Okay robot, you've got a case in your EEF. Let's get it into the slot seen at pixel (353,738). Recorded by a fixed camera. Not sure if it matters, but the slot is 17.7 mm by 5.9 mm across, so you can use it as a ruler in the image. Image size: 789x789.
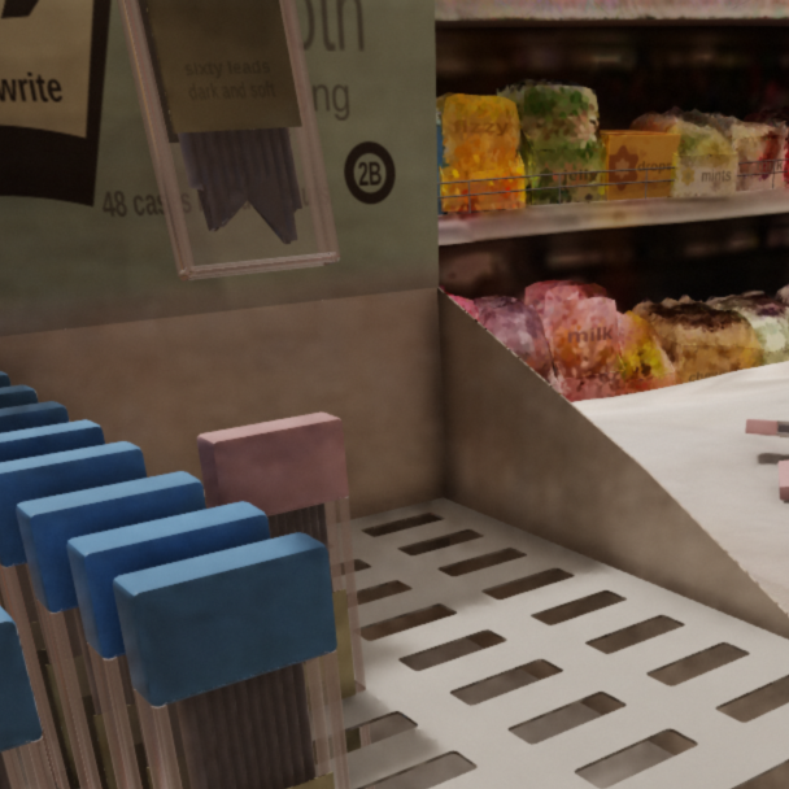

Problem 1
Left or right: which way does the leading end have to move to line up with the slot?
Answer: right

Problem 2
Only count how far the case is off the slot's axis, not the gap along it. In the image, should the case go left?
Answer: No

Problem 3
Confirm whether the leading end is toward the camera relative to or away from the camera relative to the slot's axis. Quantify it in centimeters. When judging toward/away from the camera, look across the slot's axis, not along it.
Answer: away, 0.60 cm

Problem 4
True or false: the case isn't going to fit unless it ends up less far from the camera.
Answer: True

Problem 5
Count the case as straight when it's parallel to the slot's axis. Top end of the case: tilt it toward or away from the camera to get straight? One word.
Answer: toward

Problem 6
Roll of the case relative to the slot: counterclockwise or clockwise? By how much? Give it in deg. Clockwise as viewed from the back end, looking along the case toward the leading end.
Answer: clockwise, 10 degrees

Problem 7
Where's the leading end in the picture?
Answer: [261, 271]

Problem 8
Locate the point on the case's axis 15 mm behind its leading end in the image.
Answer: [233, 128]

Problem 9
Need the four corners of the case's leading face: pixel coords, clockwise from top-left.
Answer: [177, 282], [186, 277], [343, 260], [329, 265]

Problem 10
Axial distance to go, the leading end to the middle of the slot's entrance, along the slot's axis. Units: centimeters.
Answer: 5.94 cm

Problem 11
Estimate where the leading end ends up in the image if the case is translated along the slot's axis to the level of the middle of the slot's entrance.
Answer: [314, 721]
